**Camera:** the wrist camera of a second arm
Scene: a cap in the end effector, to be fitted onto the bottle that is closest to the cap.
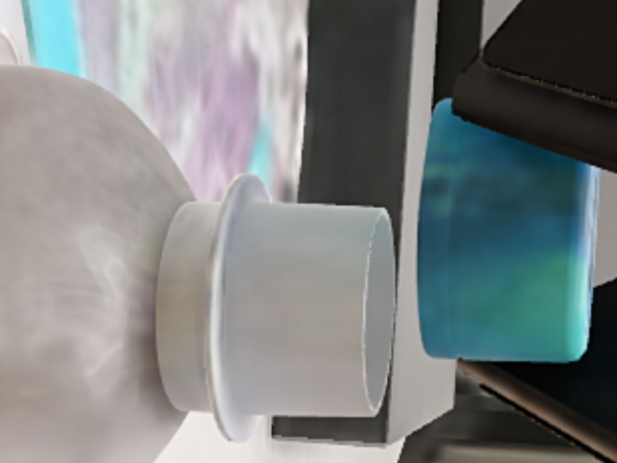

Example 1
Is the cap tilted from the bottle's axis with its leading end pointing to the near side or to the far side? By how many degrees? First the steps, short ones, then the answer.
If it were straight, the cap would be seen about 84° from end-on
It's seen about 83° from end-on
Its tail end leans 84 - 83 = 1° to the near side, so its leading end points to the far side
Answer: far side, 1 degree

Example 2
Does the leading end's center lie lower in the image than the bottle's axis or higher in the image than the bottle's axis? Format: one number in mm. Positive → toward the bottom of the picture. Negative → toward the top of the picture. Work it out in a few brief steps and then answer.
Leading end at (436, 230), bottle at (379, 312)
Gap along the axis ≈ 5.3 mm
Pushed straight on, it lands at (390, 229)
Its miss has a component of 82.9 px toward the top of the picture
Scale that way ≈ 8.3 px/mm
Offset = 82.9 / 8.3 = 10.0 mm
Answer: -10.0

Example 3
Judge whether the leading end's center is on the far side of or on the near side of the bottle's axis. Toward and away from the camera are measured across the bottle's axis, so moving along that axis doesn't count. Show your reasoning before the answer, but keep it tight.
Leading end at (436, 230), bottle at (379, 312)
Gap along the axis ≈ 5.3 mm
Pushed straight on, it lands at (390, 229)
Its miss has a component of 7.2 px to the far side
Scale that way ≈ 1.23 px/mm
Offset = 7.2 / 1.23 = 5.9 mm
Answer: far side

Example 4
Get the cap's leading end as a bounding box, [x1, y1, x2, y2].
[415, 99, 453, 357]

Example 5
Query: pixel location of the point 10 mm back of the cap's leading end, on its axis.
(526, 230)

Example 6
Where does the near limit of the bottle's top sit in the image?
(362, 315)

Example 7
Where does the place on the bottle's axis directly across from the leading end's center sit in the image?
(426, 314)

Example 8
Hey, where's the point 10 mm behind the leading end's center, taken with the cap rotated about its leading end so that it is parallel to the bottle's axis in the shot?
(526, 230)
